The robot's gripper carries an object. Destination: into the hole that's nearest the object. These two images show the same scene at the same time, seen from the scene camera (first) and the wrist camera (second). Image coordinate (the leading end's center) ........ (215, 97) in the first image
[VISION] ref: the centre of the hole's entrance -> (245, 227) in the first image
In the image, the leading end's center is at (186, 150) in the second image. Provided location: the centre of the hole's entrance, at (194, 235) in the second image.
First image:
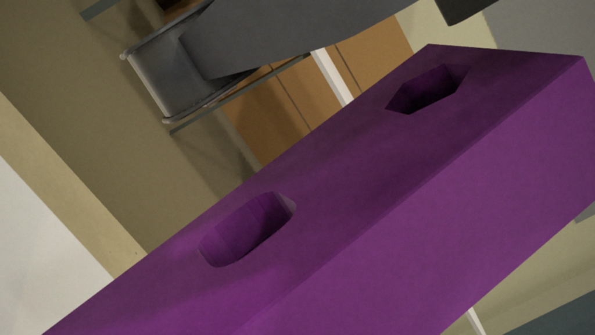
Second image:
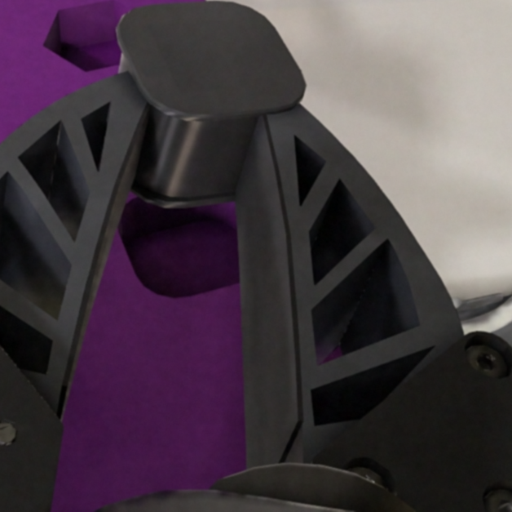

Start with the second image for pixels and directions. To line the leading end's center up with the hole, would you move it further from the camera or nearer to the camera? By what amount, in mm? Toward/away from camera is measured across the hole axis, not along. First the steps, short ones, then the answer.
The second image: leading end at (186, 150), hole at (194, 235)
The first image: leading end at (215, 97), hole at (245, 227)
Let g be the gap along the axis, d the offset away from the second image's camera, and s the offset to the right in the second image
s ≈ -1.8 mm
In the second image it looks 14.0 mm out along the axis: 0.66 g + 0.75 d = 14.0
In the first image it looks 11.8 mm across the axis (right is positive): -0.97 d + 0.23 s = 11.8
Solving: g = 35.5 mm, d = -12.6 mm
Answer: further, 12.6 mm
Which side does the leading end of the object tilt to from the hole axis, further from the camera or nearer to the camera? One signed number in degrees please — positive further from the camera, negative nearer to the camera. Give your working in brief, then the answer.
Leading end at (186, 150)
20 mm back along its center line: (210, 59)
If it were straight, that would be at (189, 58)
The difference has a component of 1.8 px further from the camera
At about 4.15 px/mm, that's 1.8 / 4.15 = 0.4 mm
Its tail end leans asin(0.4 / 20) = 1° that way, so its leading end points nearer to the camera
Answer: -1
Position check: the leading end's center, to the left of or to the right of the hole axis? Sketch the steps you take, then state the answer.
Leading end at (186, 150), hole at (194, 235)
Gap along the axis ≈ 35.6 mm
Pushed straight in, it lands at (183, 286)
Its miss has a component of 9.3 px to the left
Scale that way ≈ 5.21 px/mm
Offset = 9.3 / 5.21 = 1.8 mm
Answer: left
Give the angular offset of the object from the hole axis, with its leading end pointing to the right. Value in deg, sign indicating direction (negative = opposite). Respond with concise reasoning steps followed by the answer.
Leading end at (186, 150)
20 mm back along its center line: (210, 59)
If it were straight, that would be at (189, 58)
The difference has a component of 21.4 px to the right
At about 6.44 px/mm, that's 21.4 / 6.44 = 3.3 mm
Its tail end leans asin(3.3 / 20) = 9° that way, so its leading end points to the left
Answer: -9
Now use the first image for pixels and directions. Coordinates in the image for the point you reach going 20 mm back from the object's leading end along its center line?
(170, 28)
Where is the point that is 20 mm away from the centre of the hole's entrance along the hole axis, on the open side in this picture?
(205, 169)
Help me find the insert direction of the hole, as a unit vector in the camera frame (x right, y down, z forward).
[0.49, 0.78, 0.37]
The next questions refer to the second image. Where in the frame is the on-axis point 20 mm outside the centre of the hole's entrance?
(196, 163)
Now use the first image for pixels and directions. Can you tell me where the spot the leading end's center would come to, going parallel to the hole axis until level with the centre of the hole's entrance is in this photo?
(286, 207)
